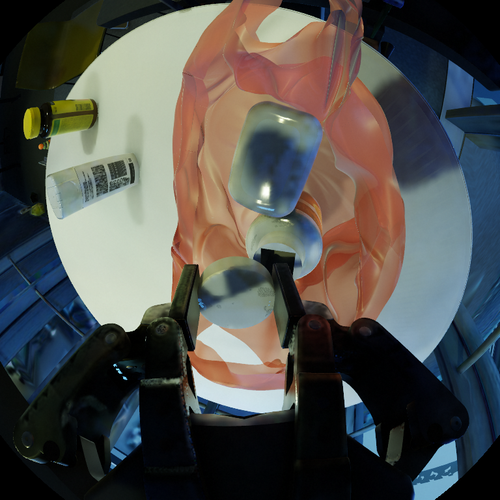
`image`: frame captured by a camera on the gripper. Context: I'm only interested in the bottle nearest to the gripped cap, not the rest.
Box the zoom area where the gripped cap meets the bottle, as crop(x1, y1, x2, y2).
crop(180, 170, 350, 340)
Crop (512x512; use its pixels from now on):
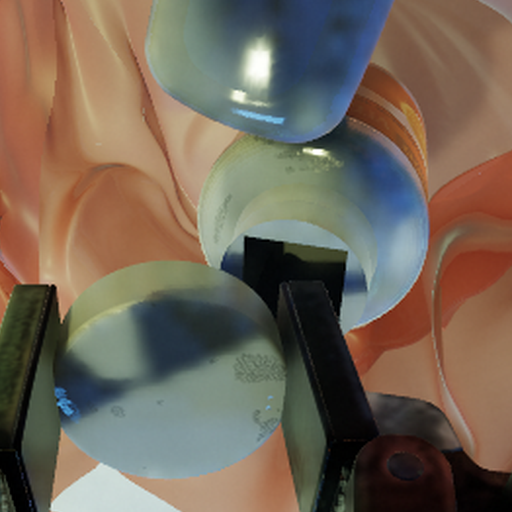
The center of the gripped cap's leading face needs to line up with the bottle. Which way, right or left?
Right
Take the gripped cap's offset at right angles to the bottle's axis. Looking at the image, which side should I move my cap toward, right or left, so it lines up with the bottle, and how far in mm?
Right, 16 mm
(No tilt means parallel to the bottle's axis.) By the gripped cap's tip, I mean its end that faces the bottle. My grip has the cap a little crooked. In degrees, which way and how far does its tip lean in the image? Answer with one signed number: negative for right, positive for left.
19°
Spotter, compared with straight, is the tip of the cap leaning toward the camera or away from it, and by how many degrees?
Away from the camera, 9°
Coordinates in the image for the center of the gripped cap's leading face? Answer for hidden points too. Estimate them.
(168, 358)
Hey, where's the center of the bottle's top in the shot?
(292, 287)
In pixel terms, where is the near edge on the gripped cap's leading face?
(199, 263)
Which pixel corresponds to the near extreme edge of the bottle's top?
(321, 226)
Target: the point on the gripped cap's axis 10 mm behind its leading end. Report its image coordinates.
(170, 396)
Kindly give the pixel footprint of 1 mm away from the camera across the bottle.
4.0
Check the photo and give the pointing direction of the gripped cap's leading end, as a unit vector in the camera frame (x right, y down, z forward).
[-0.08, -0.47, 0.88]
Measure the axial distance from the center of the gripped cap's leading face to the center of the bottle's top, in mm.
29 mm
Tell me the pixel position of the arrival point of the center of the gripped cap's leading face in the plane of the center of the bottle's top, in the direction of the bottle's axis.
(215, 273)
